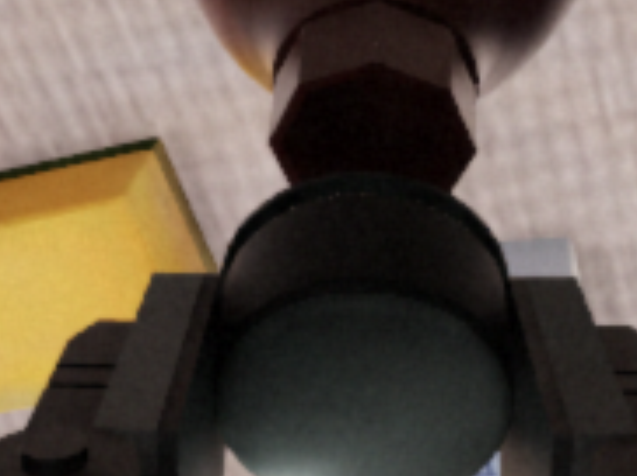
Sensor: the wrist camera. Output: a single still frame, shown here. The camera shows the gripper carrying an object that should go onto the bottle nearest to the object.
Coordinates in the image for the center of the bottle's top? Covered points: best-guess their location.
(371, 146)
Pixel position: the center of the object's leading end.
(364, 290)
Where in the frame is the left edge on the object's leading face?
(219, 284)
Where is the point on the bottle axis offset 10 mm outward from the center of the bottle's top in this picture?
(369, 203)
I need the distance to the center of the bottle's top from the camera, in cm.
18.1 cm
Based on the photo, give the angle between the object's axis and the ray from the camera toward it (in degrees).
39 degrees
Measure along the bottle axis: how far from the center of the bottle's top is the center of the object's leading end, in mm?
24 mm
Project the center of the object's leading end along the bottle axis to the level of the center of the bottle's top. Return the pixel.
(370, 148)
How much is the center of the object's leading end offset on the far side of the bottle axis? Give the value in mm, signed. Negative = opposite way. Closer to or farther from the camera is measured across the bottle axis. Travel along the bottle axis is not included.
0
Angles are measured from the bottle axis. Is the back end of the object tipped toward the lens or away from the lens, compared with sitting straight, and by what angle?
Toward the lens, 5°
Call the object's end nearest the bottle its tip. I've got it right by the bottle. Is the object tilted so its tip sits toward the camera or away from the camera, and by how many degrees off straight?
Tip away from the camera, 5°
